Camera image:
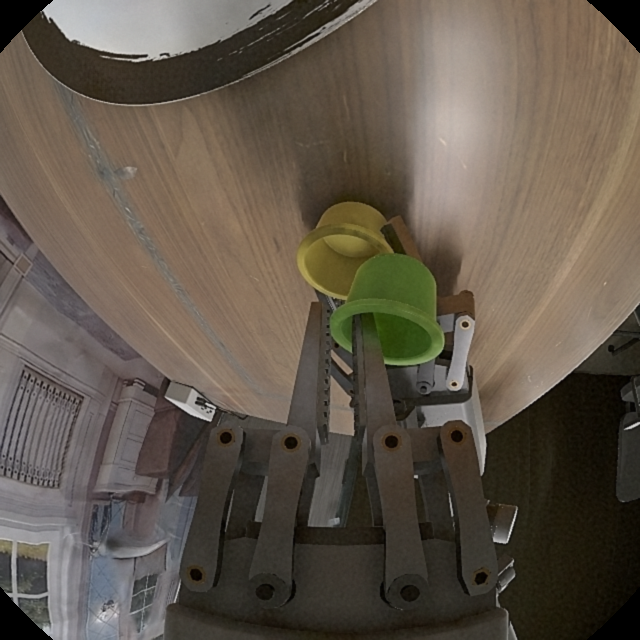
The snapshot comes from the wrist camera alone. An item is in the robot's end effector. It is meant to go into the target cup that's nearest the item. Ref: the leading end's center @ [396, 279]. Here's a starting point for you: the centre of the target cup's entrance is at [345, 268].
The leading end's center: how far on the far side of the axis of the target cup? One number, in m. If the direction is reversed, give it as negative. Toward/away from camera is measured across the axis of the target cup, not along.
-0.0069
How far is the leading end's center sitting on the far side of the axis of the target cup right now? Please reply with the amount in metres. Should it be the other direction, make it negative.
-0.0069
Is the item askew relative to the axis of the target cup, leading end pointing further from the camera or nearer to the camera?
Nearer
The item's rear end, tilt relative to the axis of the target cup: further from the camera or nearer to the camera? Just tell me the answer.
Further
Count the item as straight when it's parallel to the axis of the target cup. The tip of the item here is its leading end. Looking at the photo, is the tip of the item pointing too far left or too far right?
It's pointing too far right.
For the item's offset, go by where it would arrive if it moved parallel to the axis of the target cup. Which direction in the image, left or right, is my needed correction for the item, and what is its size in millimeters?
Left, 26.6 mm
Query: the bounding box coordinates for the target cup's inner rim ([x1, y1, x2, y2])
[304, 235, 387, 295]
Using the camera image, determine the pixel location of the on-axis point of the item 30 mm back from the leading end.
[386, 331]
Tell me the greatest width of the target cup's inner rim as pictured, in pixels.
84 px
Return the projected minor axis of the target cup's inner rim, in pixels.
59 px
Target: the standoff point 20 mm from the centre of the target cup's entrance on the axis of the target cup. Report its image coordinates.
[339, 297]
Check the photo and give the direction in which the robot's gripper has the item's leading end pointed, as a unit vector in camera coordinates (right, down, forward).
[0.28, -0.83, 0.48]
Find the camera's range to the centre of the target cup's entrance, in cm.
15.4 cm
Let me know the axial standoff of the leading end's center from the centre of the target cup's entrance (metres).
0.0092 m
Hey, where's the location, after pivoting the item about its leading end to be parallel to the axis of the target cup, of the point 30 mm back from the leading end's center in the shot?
[392, 330]
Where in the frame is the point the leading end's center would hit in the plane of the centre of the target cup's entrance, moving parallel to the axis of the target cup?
[397, 266]
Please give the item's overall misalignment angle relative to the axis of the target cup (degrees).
6.0°
